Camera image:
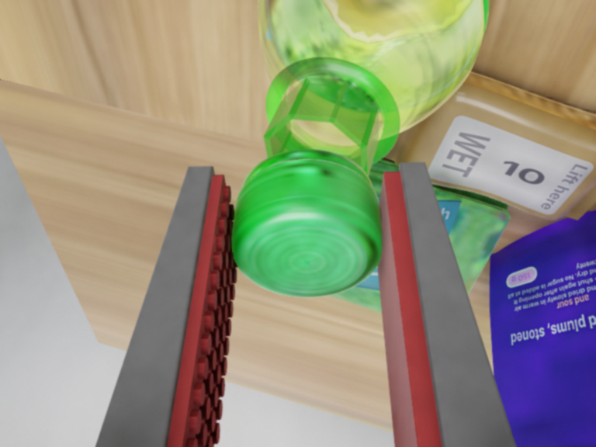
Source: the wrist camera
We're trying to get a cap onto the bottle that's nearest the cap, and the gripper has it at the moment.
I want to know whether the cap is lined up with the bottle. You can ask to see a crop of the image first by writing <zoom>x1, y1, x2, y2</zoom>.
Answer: <zoom>190, 50, 440, 300</zoom>
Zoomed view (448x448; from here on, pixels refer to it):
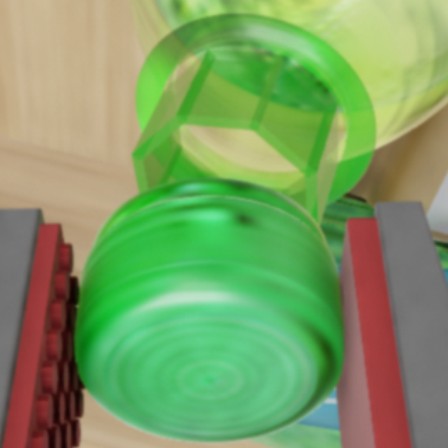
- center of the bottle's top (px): (225, 193)
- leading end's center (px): (209, 263)
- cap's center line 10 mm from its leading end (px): (209, 328)
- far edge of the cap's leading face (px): (183, 335)
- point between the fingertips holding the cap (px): (209, 299)
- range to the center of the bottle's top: 12.0 cm
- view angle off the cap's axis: 47°
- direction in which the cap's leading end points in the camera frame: [0.01, -0.76, 0.64]
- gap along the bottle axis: 9.0 mm
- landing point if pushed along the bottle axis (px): (228, 213)
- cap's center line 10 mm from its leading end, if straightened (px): (186, 325)

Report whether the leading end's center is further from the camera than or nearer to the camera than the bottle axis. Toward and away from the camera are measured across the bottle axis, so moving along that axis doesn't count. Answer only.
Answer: further

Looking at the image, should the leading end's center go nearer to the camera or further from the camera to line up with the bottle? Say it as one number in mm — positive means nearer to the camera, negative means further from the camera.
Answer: 3.0

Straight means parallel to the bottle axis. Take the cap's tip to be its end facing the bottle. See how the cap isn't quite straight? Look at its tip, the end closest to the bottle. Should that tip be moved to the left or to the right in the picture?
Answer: Right
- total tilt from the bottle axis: 15°
